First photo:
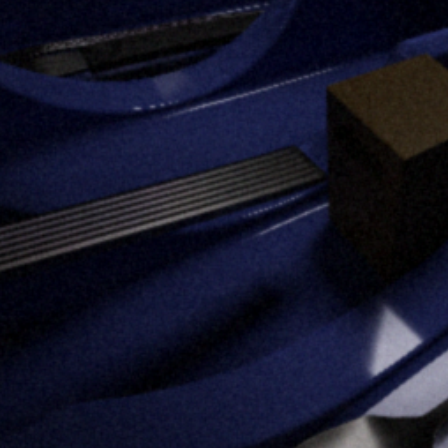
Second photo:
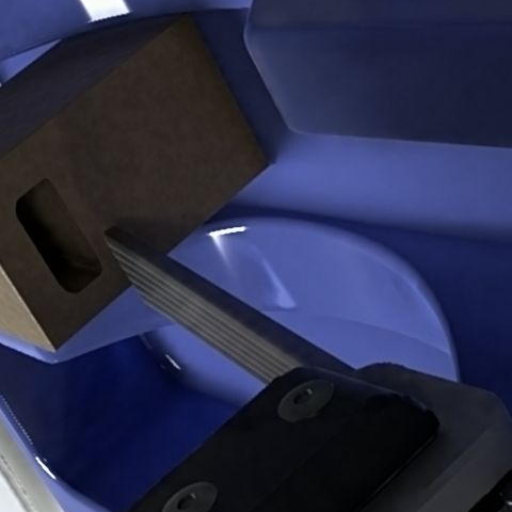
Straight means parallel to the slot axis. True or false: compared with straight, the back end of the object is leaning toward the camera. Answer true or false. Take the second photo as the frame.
true
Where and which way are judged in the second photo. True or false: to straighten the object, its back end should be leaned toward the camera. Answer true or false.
false
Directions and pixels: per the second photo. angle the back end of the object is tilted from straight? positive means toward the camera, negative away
+12°
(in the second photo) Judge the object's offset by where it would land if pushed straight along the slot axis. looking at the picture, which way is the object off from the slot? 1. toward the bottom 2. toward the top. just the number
1
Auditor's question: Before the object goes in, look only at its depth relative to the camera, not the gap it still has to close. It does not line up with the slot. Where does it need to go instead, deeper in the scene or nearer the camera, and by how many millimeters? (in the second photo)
Nearer the camera, 8.6 mm
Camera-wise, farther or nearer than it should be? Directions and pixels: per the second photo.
Farther
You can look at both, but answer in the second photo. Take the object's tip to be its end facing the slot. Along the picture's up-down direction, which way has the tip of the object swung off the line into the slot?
Upward
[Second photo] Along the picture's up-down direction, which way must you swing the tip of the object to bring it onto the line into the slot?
Downward
